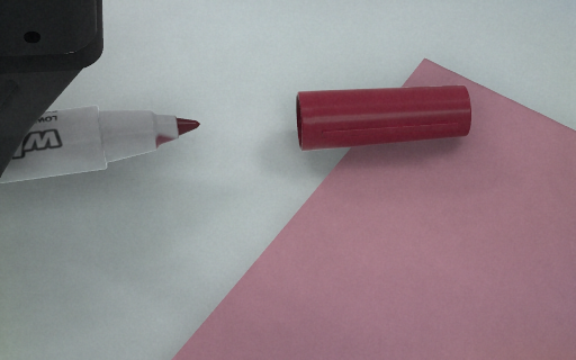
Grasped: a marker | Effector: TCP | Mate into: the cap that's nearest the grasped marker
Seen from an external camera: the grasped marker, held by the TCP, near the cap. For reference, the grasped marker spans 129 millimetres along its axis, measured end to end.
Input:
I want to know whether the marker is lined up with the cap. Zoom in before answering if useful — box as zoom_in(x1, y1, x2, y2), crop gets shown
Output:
zoom_in(50, 0, 310, 260)
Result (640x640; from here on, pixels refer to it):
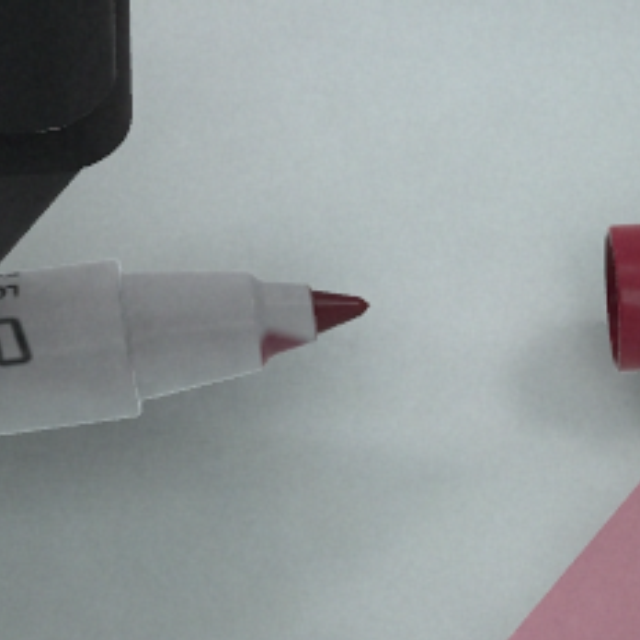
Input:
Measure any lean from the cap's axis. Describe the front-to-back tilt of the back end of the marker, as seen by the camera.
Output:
Leaning toward the camera
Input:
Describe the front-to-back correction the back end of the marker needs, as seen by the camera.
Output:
Leaning away from the camera
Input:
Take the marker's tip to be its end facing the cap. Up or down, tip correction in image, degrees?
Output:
Down 4°
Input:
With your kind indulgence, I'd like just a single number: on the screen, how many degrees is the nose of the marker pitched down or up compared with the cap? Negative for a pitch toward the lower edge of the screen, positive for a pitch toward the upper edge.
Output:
+4°
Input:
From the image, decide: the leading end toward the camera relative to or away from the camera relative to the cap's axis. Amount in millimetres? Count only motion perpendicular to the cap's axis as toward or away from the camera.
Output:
Can't tell exactly from this view: probably between 10.0 mm toward and 5.0 mm away. A closer look or another angle would help.
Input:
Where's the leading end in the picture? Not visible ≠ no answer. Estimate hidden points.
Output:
(370, 304)
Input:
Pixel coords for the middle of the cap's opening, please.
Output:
(612, 299)
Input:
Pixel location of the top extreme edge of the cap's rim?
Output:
(607, 233)
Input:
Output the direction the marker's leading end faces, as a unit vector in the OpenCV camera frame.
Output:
[0.98, -0.14, 0.14]
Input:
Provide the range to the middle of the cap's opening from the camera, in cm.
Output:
25.2 cm
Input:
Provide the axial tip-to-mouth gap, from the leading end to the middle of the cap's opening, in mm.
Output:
25.5 mm
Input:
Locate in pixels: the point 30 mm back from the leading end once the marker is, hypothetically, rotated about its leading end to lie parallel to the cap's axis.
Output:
(81, 323)
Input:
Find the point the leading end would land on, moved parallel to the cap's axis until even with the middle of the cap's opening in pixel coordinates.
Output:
(612, 289)
